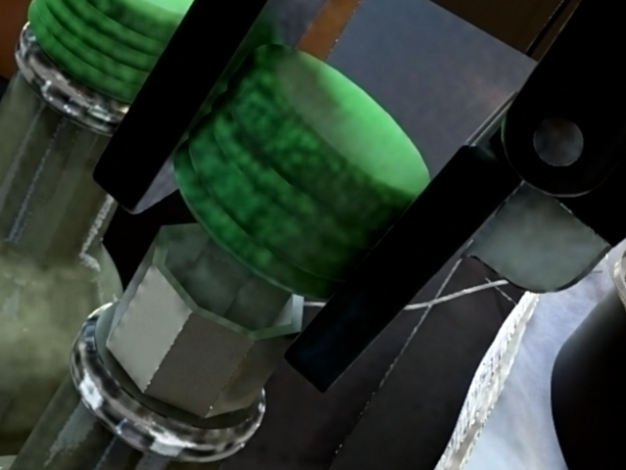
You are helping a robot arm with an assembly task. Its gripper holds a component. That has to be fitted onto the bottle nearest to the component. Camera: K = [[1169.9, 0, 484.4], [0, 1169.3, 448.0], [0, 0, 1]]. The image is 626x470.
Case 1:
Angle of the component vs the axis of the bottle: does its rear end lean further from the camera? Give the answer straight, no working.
Yes

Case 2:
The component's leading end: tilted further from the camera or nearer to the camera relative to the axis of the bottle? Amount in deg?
6 degrees nearer

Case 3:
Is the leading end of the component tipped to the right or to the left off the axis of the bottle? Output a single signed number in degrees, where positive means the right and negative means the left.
-7

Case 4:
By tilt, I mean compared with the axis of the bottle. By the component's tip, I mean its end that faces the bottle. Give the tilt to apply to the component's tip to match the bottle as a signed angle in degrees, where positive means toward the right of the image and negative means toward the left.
+7°
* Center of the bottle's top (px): (231,278)
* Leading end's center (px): (262,227)
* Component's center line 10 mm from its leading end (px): (312,165)
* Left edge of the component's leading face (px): (171,155)
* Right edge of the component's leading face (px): (347,295)
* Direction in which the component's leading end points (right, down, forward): [-0.65, 0.63, 0.42]
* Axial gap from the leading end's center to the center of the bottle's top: 8 mm
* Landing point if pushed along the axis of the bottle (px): (231,278)
